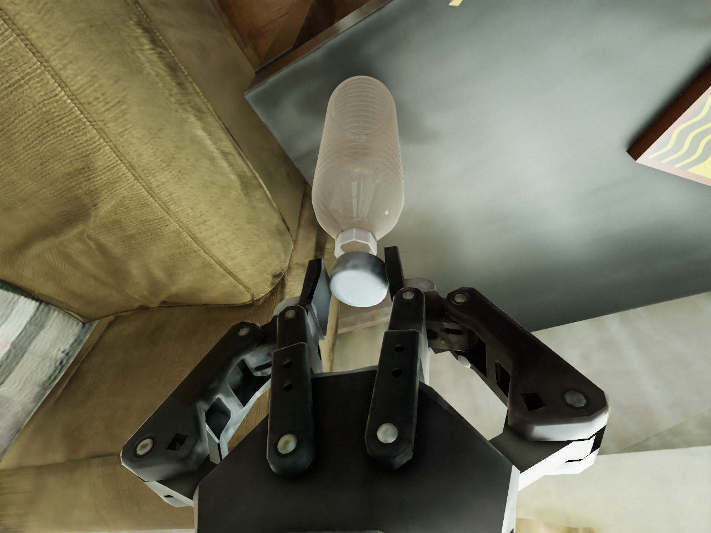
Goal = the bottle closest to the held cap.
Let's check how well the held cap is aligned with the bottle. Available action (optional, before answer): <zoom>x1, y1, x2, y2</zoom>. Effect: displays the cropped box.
<zoom>280, 180, 410, 310</zoom>
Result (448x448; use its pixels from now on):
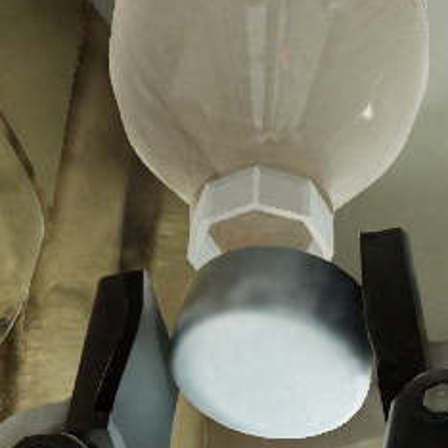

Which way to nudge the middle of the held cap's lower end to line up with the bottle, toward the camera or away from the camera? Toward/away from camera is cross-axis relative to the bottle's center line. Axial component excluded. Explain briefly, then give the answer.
Leading end at [280, 316], bottle at [260, 256]
Gap along the axis ≈ 19.9 mm
Pushed straight on, it lands at [281, 226]
Its miss has a component of 30.7 px toward the camera
Scale that way ≈ 4.28 px/mm
Offset = 30.7 / 4.28 = 7.2 mm
So: Away

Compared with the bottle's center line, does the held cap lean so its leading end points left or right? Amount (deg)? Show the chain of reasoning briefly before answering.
Leading end at [280, 316]
10 mm back along its center line: [268, 364]
If it were straight, that would be at [279, 366]
The difference has a component of 11.2 px left
At about 6.78 px/mm, that's 11.2 / 6.78 = 1.7 mm
Its tail end leans asin(1.7 / 10) = 10° that way, so its leading end points right
So: Right, 10°

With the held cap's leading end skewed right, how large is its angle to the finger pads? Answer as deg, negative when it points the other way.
12

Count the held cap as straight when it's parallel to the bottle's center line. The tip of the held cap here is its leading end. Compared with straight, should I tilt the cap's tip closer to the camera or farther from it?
Closer to the camera.

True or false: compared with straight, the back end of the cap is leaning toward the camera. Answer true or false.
true

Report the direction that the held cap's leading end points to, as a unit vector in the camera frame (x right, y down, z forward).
[0.19, -0.70, 0.69]

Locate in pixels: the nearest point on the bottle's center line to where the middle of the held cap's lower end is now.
[257, 346]
